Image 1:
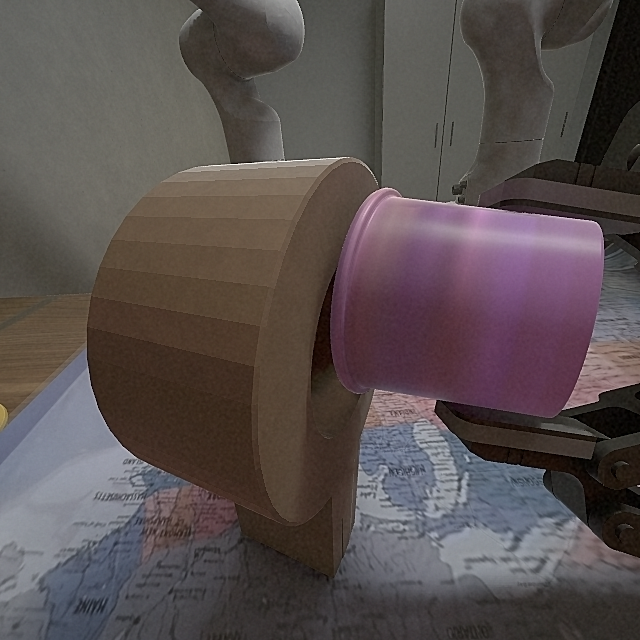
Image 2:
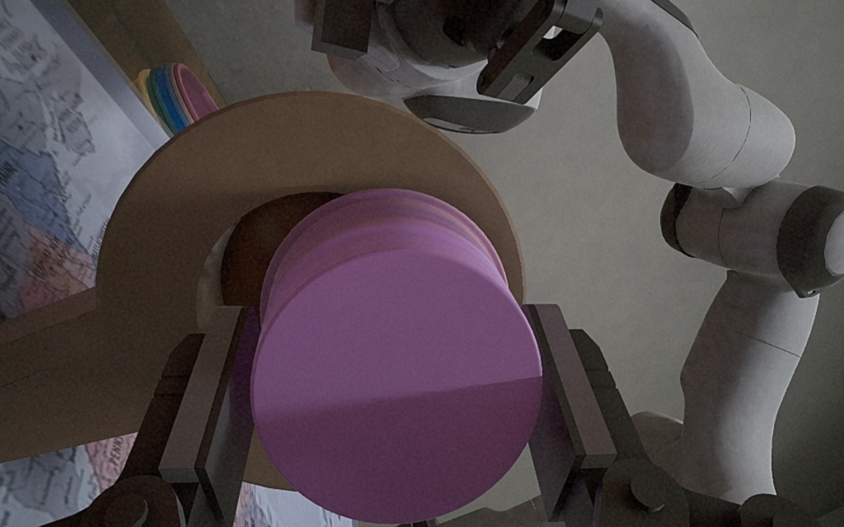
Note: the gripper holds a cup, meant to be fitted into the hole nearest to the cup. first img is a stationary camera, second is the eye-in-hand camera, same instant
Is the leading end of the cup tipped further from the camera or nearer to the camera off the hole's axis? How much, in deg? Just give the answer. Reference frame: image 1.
Further, 4 degrees

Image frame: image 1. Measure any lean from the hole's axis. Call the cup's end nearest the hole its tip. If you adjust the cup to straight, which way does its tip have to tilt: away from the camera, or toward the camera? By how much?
Toward the camera, 4 degrees

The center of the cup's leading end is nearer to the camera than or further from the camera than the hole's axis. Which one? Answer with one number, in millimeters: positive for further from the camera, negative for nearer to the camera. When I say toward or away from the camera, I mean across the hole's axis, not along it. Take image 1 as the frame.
-3.7

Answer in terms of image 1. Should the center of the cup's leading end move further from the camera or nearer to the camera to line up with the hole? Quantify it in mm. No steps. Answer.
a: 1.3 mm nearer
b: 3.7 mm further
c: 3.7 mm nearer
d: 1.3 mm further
b

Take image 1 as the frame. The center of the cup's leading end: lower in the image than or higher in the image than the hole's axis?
Higher

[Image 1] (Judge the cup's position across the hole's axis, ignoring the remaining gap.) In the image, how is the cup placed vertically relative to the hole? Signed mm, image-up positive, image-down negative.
+17.7 mm
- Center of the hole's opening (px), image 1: (352, 341)
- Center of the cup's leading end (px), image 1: (374, 294)
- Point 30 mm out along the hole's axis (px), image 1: (438, 357)
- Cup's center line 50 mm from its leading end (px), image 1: (549, 319)
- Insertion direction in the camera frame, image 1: [-0.91, -0.14, 0.39]
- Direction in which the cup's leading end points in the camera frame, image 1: [-0.87, -0.17, 0.46]
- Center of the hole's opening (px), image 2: (322, 312)
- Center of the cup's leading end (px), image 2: (387, 312)
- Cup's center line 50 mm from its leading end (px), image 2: (399, 384)
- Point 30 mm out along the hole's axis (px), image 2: (316, 357)
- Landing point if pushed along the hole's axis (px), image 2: (386, 304)
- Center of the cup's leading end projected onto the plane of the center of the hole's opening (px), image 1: (356, 292)
